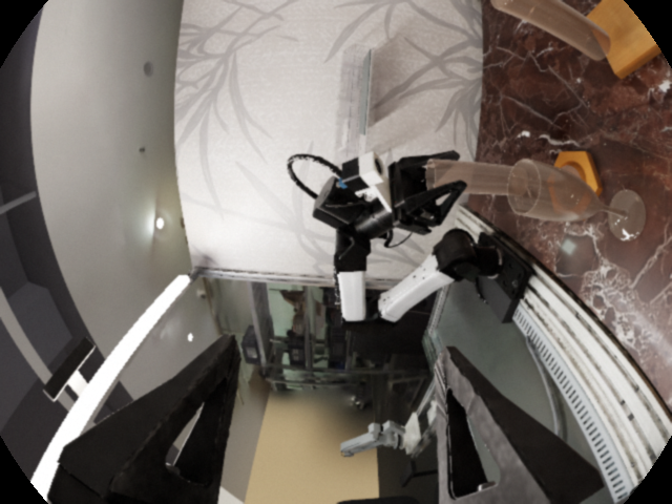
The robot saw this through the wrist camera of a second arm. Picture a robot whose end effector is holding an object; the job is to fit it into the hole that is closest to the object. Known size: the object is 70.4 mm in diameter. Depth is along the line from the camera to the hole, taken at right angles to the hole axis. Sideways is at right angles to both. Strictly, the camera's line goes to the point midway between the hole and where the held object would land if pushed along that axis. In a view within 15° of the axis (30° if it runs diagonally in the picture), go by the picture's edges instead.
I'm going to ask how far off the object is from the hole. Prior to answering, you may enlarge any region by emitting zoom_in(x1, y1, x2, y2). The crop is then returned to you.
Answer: zoom_in(430, 110, 620, 300)
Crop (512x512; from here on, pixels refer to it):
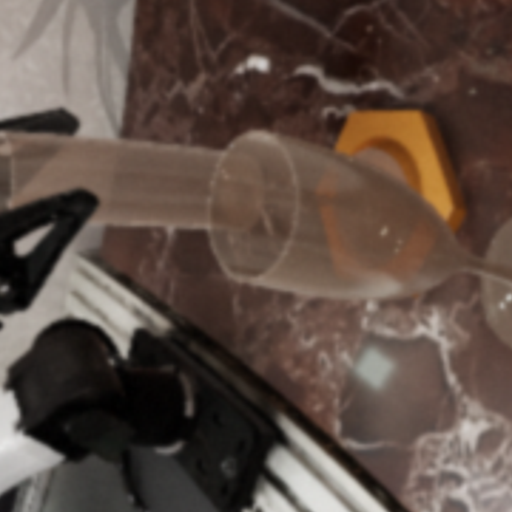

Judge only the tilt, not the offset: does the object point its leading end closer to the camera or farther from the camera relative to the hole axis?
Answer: closer

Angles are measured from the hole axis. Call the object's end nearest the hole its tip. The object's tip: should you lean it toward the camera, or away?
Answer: away

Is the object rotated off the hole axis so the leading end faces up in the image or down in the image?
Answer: up

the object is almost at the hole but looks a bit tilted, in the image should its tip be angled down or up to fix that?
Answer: its tip should be angled down.

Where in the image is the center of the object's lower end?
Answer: [371, 208]

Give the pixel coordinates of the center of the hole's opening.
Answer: [378, 197]

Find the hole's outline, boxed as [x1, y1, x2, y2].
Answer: [337, 136, 422, 259]

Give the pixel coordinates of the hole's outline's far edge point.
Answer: [338, 186]

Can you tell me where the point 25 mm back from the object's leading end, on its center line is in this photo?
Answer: [344, 204]

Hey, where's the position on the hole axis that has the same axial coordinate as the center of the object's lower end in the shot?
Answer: [372, 195]

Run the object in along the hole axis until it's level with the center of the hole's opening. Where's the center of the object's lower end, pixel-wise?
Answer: [377, 209]
